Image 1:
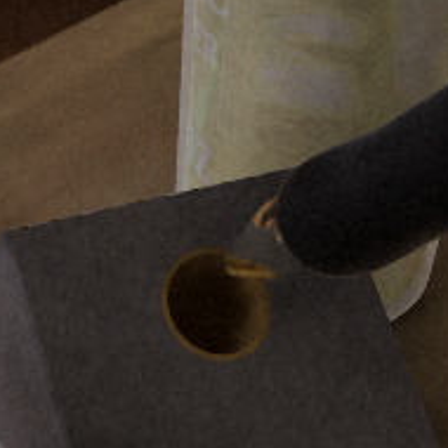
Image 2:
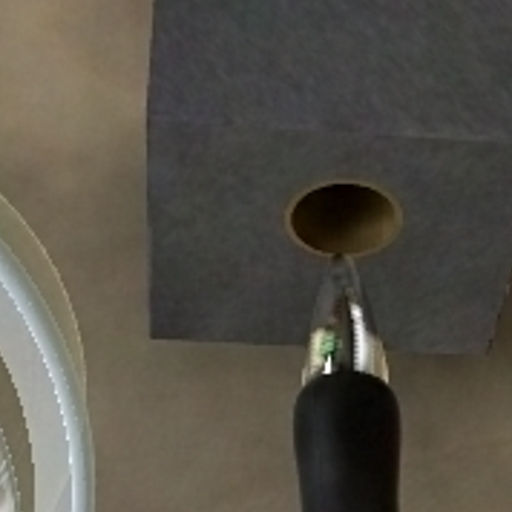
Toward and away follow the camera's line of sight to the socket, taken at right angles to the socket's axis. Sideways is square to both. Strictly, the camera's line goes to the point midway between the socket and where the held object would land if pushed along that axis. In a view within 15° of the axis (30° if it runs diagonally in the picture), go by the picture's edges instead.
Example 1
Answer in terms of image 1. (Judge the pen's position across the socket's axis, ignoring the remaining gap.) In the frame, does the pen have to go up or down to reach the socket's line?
It has to go down in the frame.
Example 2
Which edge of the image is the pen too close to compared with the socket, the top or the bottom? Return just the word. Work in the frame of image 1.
top
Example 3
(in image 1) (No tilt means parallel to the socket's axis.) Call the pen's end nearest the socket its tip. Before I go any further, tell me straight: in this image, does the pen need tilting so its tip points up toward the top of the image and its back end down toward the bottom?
No
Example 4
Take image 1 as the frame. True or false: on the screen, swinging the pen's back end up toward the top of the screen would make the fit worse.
False
